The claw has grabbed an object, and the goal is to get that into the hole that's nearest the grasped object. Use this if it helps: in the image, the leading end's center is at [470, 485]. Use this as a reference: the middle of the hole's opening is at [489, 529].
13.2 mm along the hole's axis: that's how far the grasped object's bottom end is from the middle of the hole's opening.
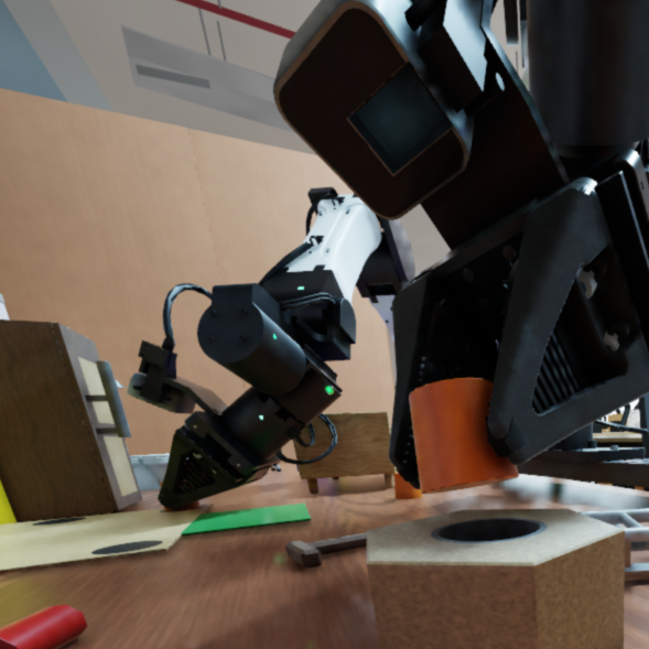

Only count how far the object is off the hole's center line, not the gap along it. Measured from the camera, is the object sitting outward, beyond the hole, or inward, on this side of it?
Outward
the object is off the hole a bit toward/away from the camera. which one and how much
away, 4 mm
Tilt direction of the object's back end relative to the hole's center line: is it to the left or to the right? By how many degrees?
Left, 7°
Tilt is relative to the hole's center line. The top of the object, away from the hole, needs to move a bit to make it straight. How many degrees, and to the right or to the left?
7° to the right
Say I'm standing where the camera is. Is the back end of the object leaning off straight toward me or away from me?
Away
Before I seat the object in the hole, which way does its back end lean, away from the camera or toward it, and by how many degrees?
Away from the camera, by 9 degrees.
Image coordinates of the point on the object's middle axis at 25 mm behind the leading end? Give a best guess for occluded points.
[453, 401]
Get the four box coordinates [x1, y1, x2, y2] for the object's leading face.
[421, 476, 519, 494]
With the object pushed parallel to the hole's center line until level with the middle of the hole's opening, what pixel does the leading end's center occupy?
[474, 527]
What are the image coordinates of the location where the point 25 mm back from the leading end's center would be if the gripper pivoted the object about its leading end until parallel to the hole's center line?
[463, 398]
